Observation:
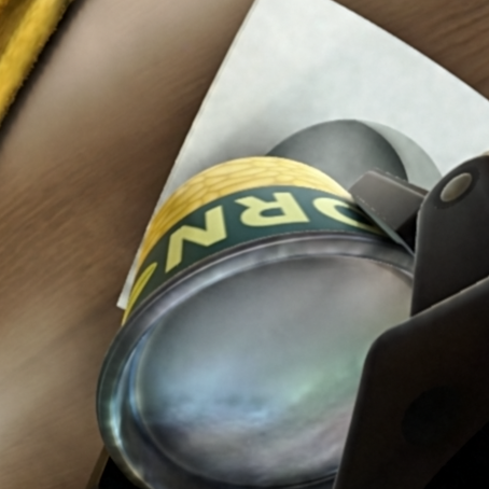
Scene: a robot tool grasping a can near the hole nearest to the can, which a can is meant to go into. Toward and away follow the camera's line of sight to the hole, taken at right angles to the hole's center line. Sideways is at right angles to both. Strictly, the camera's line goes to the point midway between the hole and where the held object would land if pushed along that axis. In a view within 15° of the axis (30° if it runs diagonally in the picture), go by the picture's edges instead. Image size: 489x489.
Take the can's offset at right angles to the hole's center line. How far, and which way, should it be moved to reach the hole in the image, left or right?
26.3 mm right

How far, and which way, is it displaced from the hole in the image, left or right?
26.3 mm left

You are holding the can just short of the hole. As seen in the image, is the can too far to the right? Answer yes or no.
No

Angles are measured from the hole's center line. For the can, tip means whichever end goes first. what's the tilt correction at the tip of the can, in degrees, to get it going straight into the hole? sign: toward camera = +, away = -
-6°

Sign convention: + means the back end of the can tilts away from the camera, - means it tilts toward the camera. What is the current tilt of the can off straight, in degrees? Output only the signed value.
+6

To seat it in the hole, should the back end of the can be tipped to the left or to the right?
left
